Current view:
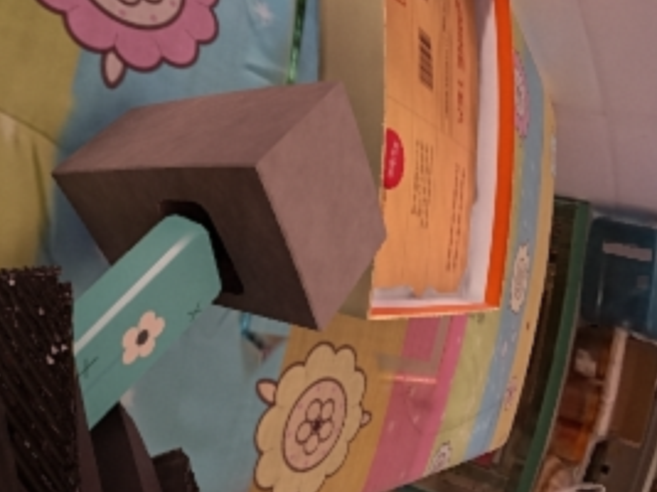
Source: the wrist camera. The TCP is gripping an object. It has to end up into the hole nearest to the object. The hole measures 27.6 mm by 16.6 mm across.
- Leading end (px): (200, 250)
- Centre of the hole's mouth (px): (201, 248)
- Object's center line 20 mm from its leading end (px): (142, 307)
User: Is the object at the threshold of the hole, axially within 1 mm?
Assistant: Yes
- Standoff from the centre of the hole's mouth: 1 mm
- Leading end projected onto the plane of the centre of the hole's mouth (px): (201, 249)
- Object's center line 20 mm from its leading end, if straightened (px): (145, 308)
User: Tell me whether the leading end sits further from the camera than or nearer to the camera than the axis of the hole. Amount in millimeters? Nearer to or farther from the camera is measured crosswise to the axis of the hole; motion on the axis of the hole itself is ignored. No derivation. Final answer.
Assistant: 0 mm
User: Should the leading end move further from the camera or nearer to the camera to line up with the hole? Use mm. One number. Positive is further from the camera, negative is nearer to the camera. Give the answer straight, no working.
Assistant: 0
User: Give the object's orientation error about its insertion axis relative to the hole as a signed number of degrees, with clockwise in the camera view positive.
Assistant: 16°
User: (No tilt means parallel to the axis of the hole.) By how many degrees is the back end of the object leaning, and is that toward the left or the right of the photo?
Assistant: 2°, toward the left.
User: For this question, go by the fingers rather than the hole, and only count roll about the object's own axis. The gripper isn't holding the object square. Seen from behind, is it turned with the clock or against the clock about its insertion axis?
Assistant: It's turned with the clock.
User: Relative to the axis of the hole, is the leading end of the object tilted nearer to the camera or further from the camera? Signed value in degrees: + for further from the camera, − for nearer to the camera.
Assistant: -2
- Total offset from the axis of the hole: 0 mm
